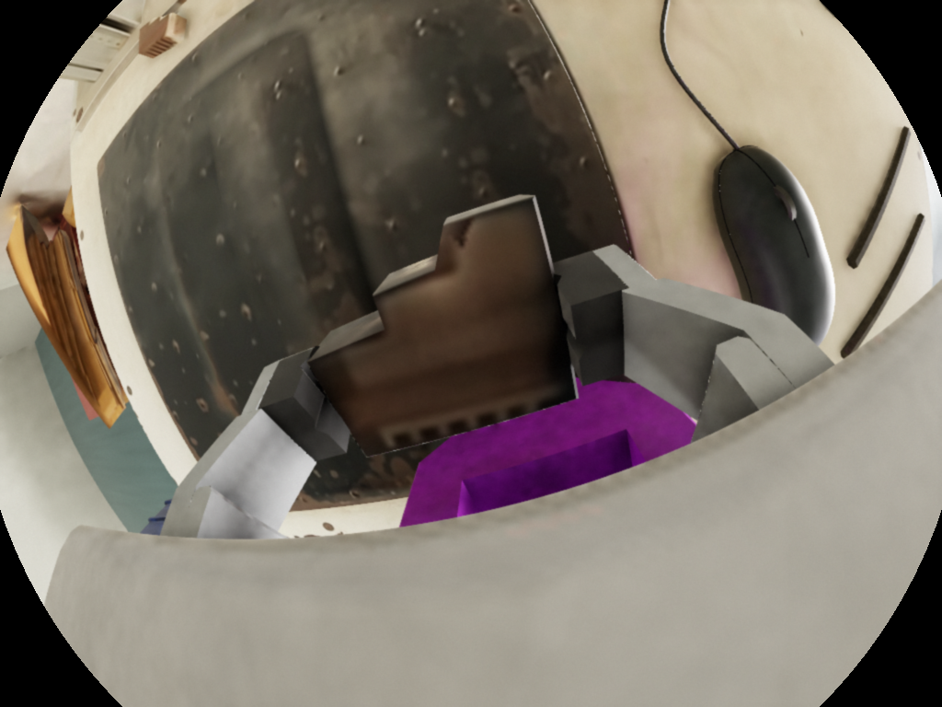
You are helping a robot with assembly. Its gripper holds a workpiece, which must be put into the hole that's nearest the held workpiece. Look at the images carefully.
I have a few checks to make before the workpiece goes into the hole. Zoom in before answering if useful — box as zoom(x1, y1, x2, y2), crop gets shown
zoom(320, 200, 750, 630)
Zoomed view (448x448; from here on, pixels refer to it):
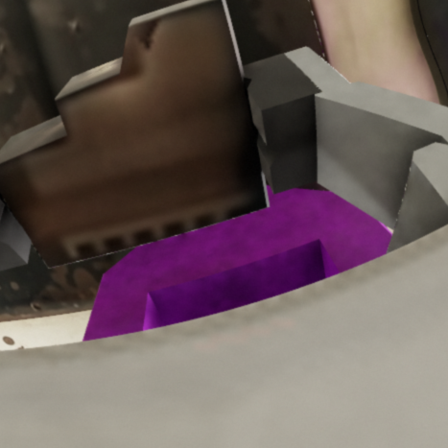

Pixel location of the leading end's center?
(152, 221)

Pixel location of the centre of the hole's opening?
(236, 288)

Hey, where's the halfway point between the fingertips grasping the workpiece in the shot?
(120, 134)

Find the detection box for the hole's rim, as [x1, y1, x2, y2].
[142, 238, 341, 335]

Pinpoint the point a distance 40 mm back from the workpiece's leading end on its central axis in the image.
(78, 43)

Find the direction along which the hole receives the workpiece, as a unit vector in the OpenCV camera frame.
[0.36, 0.89, 0.29]

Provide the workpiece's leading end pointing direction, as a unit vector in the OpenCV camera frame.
[0.32, 0.84, 0.43]

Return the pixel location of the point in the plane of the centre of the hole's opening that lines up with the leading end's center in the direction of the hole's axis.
(192, 307)

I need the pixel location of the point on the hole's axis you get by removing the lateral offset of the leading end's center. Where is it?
(204, 198)

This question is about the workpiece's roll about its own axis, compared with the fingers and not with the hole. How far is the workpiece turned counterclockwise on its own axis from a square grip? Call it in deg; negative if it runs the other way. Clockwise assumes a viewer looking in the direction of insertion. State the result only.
0.4

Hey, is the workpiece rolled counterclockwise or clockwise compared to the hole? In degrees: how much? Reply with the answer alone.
Counterclockwise, 2.5°

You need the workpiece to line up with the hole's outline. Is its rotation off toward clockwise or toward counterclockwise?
It's off toward counterclockwise.

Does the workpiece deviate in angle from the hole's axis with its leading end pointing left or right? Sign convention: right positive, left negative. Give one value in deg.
-1.5

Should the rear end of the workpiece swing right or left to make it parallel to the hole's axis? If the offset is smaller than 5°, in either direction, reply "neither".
neither

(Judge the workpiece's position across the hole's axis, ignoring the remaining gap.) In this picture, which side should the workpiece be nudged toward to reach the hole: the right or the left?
It should be nudged toward the right.

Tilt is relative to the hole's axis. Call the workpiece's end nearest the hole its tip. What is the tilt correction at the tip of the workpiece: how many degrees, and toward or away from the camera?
9.1° toward the camera

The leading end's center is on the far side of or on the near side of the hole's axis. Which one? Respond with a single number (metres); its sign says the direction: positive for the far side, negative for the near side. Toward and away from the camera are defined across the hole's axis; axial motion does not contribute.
-0.0006
